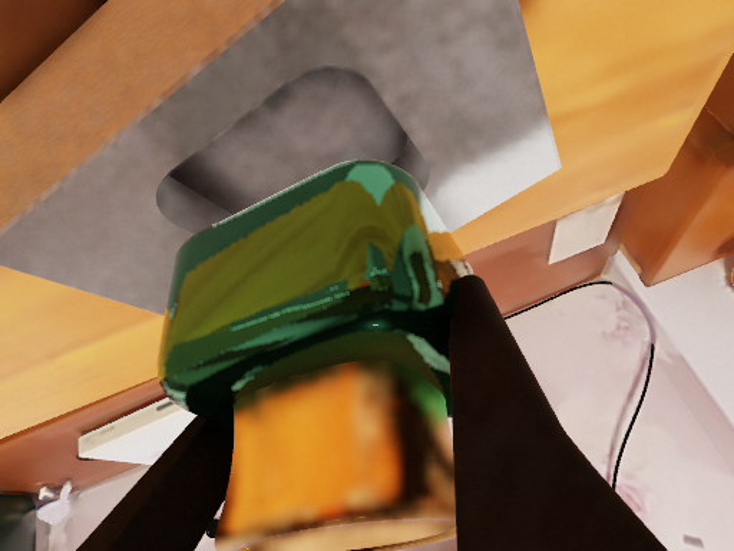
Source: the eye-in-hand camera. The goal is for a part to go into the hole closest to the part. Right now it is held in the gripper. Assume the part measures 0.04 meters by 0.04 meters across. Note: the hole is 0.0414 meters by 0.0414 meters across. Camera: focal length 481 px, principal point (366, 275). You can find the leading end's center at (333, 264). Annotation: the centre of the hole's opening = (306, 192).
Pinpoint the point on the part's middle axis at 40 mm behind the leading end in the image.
(353, 534)
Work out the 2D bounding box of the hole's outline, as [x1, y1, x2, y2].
[130, 40, 442, 281]
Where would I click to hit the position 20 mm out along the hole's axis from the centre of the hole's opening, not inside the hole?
(337, 281)
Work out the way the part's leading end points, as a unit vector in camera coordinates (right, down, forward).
[-0.10, -0.81, 0.57]
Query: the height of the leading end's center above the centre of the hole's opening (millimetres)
16.8 mm
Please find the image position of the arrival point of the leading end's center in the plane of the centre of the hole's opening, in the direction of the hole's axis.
(308, 191)
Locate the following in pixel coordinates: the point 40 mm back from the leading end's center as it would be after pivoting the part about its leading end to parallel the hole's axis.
(422, 520)
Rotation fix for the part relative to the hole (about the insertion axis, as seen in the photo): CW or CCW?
CCW
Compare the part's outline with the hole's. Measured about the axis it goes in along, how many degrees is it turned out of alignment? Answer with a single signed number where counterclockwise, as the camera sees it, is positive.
-2 degrees
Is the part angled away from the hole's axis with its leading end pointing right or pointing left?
right
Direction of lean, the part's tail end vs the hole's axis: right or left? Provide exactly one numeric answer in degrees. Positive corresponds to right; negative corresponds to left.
-12
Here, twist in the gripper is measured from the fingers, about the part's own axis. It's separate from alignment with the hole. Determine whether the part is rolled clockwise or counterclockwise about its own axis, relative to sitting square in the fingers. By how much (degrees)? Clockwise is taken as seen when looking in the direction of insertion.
0 degrees
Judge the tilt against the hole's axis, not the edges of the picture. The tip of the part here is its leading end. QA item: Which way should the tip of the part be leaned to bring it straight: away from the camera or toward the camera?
The tip should be leaned 6° toward the camera.
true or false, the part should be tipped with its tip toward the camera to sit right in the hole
true
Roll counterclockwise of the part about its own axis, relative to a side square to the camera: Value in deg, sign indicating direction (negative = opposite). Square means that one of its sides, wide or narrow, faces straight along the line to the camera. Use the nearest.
29
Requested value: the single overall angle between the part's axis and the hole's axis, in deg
13 degrees
